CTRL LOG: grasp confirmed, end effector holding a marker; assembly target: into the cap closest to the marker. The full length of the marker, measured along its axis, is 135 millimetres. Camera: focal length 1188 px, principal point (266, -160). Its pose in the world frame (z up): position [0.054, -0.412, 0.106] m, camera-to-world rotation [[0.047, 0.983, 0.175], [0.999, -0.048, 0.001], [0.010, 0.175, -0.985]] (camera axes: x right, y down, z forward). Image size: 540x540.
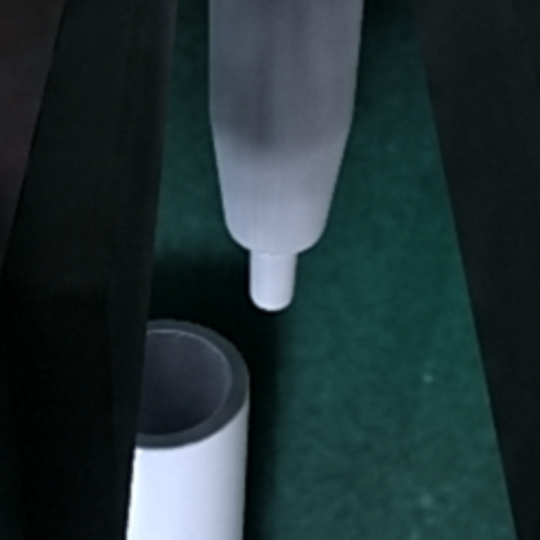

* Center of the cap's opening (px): (161, 379)
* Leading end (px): (271, 305)
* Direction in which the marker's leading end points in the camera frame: [-0.04, 0.92, 0.39]
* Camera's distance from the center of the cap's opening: 10.9 cm
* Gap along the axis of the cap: 12.7 mm
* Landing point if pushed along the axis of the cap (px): (266, 437)
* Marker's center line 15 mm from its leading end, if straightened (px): (277, 132)
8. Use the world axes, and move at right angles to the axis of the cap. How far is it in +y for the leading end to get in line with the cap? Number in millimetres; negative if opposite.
-8.6
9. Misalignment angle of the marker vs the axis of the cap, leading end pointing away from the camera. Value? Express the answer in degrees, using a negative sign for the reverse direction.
4
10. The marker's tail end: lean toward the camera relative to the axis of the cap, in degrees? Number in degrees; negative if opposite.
4
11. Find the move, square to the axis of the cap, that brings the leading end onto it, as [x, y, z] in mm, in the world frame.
[-1.5, -8.6, -5.8]
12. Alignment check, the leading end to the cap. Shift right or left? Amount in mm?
8.6 mm left
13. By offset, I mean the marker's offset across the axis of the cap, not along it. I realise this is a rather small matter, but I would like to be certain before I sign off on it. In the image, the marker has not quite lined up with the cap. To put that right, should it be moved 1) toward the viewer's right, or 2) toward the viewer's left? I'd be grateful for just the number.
2
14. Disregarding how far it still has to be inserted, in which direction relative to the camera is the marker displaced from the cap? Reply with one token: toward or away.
toward
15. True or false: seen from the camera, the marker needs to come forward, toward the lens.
False
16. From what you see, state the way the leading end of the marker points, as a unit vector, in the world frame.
[0.97, -0.08, -0.23]
